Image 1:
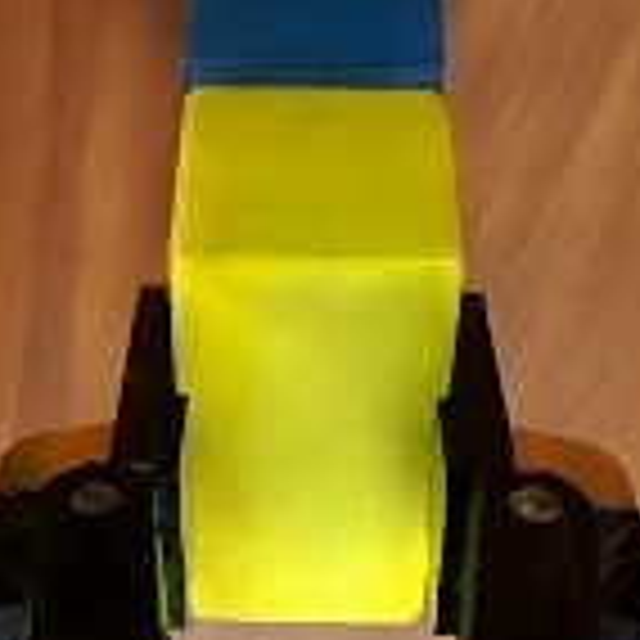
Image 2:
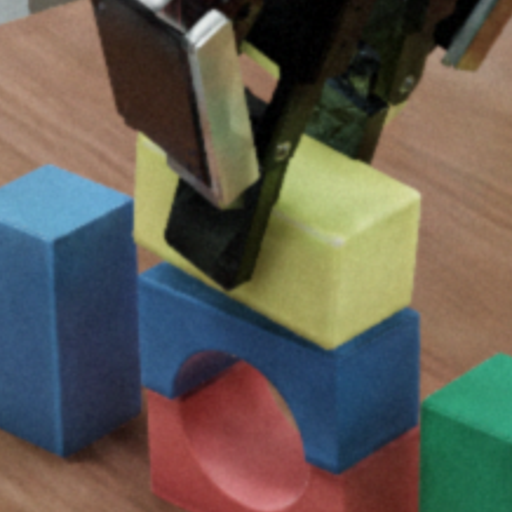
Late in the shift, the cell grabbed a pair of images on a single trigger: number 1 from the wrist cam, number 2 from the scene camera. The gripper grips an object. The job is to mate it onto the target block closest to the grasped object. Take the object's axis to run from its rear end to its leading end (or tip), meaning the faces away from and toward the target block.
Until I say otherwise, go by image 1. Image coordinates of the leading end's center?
(310,282)

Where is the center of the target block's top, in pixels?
(309,248)

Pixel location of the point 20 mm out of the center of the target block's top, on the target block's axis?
(307,376)

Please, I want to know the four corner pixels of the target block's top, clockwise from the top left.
(178,59), (449,63), (413,397), (200,393)

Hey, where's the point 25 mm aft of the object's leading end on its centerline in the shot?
(308,436)

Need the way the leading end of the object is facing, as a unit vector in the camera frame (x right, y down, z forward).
[0.02, -0.68, 0.73]

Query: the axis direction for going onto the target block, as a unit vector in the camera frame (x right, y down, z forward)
[0.03, -0.75, 0.66]

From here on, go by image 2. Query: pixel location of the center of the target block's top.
(277,292)

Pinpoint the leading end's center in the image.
(270,274)

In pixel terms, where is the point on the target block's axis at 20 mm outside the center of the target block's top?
(276,213)

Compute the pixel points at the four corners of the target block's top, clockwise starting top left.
(133,274), (221,226), (423,310), (336,362)

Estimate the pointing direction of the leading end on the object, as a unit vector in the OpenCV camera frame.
[-0.06, 0.81, 0.59]

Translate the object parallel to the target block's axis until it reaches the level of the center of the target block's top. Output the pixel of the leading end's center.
(270,290)

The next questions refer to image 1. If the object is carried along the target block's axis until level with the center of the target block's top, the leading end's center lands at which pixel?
(310,257)

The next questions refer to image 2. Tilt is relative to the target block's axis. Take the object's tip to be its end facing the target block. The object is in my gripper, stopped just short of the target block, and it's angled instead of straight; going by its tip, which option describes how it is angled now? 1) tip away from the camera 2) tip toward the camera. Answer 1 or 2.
1

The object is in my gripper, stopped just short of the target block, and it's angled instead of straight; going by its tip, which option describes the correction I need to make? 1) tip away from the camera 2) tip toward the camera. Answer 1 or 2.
2

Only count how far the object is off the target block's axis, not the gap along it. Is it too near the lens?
No

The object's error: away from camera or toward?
Away from the camera.

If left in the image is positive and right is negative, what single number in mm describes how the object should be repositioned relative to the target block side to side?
-1 mm

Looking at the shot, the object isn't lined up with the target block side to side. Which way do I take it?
Right

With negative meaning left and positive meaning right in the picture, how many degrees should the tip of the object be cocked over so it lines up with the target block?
4°

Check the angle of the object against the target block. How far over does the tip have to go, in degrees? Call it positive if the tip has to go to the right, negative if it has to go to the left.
+4°
